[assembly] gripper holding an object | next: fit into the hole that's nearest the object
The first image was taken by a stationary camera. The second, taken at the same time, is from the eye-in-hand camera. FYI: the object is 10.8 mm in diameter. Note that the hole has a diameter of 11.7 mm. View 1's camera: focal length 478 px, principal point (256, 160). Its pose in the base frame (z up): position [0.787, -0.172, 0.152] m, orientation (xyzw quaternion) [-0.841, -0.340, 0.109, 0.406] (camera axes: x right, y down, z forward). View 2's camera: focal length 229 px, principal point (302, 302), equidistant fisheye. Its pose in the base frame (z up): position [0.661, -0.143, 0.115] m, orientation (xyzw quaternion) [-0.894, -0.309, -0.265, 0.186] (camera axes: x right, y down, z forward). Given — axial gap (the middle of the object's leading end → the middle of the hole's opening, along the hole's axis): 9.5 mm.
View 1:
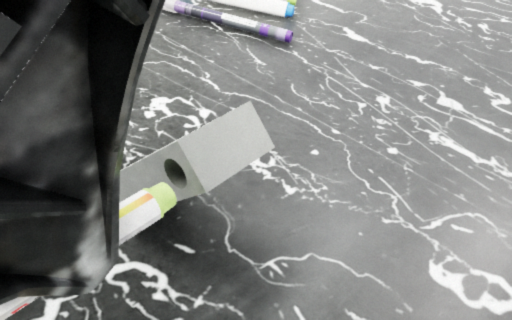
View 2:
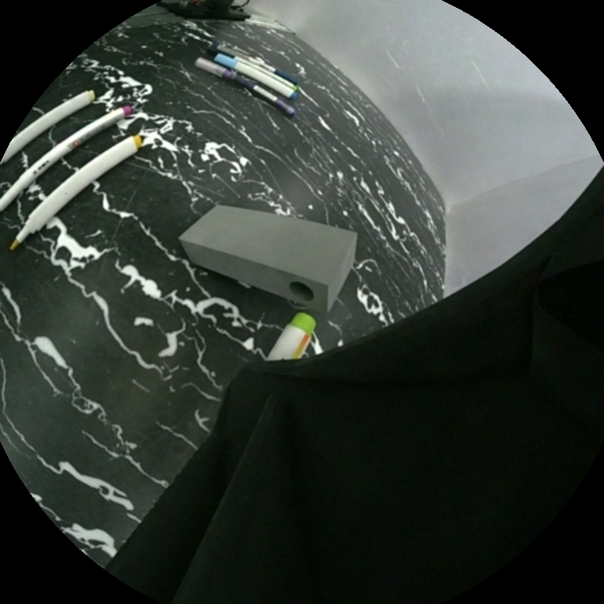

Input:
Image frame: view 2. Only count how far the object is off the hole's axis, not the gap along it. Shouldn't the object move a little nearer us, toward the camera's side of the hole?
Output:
Yes

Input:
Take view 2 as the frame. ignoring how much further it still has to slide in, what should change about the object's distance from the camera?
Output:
make it closer
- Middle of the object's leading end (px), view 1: (168, 193)
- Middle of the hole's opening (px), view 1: (175, 173)
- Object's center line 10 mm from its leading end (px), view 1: (143, 208)
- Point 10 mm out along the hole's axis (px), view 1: (152, 187)
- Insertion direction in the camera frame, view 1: [0.66, -0.44, 0.61]
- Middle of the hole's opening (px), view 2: (301, 291)
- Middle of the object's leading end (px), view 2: (306, 319)
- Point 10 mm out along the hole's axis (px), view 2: (290, 309)
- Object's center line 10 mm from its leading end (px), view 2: (294, 339)
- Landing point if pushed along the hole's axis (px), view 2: (316, 302)
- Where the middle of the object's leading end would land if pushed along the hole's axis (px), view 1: (189, 180)

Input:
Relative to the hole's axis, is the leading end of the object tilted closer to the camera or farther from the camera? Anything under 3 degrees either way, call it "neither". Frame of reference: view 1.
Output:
neither
